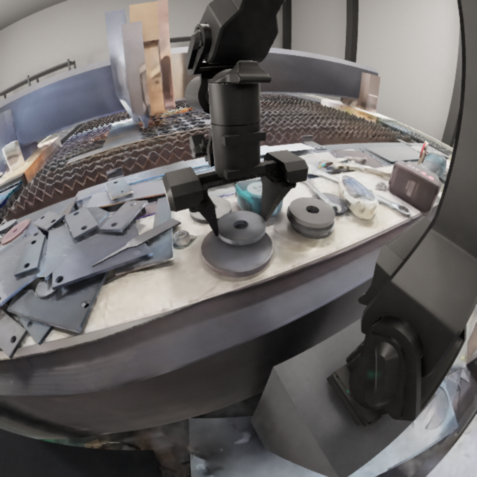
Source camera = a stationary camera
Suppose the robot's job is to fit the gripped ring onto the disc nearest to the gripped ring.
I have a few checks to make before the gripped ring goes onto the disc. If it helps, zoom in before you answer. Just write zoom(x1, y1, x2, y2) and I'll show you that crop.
zoom(180, 150, 330, 300)
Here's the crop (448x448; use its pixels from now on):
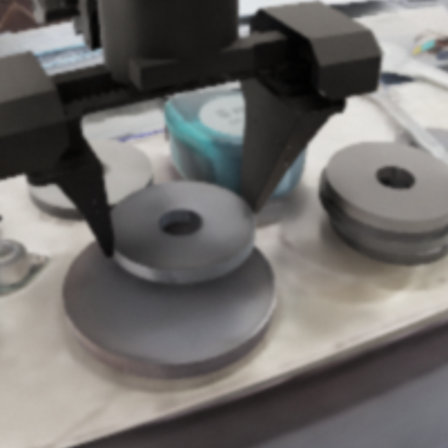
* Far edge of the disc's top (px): [168, 217]
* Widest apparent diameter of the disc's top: 214 px
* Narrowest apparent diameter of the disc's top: 145 px
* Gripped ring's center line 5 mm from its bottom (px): [180, 226]
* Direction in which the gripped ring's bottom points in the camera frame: [0.03, 0.76, 0.65]
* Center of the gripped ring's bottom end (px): [181, 234]

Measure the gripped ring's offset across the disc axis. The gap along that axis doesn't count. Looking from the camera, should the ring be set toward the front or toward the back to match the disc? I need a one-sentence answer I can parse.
It should be set toward the front.
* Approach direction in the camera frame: [0.02, 0.75, 0.66]
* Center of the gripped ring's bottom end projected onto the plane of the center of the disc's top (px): [181, 236]

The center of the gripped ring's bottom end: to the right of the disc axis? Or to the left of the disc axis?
Right

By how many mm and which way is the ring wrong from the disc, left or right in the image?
6.1 mm right

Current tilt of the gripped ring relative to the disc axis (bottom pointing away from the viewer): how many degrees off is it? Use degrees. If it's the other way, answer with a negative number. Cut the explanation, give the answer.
-0.8
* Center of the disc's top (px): [169, 282]
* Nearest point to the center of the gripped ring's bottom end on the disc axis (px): [169, 280]
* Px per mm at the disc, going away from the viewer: 1.5
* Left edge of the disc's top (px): [62, 285]
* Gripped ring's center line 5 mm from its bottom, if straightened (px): [180, 226]
